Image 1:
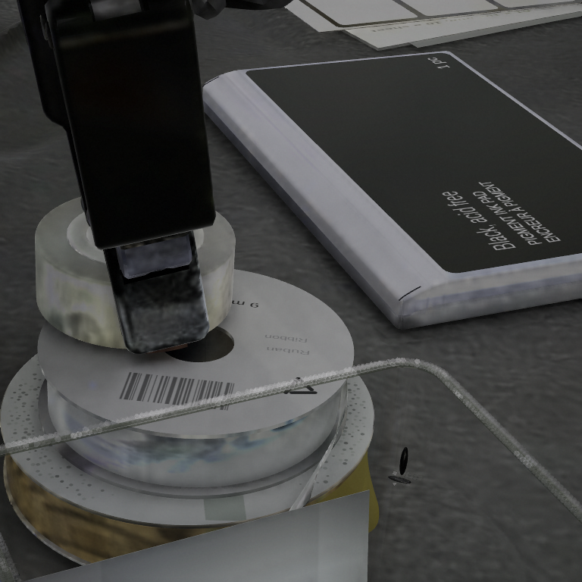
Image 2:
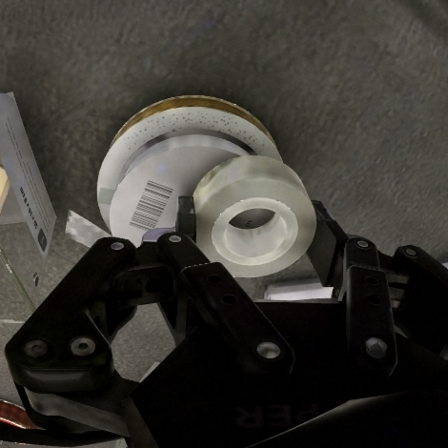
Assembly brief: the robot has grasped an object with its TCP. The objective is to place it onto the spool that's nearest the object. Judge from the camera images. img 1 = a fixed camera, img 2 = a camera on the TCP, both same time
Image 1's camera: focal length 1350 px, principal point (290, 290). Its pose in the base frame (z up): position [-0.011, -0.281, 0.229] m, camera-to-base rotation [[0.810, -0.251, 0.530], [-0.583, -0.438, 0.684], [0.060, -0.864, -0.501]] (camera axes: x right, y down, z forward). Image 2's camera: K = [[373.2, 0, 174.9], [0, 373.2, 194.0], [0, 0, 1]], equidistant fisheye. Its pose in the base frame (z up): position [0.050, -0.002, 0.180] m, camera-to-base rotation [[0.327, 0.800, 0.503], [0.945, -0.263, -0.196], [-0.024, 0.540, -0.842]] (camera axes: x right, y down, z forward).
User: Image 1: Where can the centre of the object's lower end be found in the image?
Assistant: (135, 298)
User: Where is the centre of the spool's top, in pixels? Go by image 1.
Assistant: (197, 341)
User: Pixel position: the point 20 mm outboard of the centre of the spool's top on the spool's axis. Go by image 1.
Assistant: (199, 275)
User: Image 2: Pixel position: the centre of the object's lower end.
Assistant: (247, 206)
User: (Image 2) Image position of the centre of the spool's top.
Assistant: (195, 225)
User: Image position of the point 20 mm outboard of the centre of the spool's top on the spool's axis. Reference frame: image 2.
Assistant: (196, 253)
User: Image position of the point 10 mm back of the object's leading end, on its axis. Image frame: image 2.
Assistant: (249, 219)
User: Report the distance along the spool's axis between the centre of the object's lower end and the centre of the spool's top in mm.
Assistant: 1 mm
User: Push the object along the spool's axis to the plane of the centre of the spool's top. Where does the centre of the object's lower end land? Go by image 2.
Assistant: (246, 205)
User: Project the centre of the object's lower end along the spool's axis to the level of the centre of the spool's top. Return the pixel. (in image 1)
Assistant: (135, 301)
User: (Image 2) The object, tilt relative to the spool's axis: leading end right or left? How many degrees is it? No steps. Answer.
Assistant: 1° right
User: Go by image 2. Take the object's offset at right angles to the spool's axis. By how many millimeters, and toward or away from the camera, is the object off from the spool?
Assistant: 8 mm toward the camera.
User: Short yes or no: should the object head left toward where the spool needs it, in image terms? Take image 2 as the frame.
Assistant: Yes
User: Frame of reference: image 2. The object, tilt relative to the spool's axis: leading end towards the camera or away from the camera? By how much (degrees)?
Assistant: 0°
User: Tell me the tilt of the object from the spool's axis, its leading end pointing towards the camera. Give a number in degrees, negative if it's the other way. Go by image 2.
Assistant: 0
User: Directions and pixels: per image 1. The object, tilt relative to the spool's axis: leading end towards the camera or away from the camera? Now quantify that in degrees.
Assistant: 0°
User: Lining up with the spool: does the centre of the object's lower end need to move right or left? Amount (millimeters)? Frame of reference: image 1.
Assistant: 17 mm right
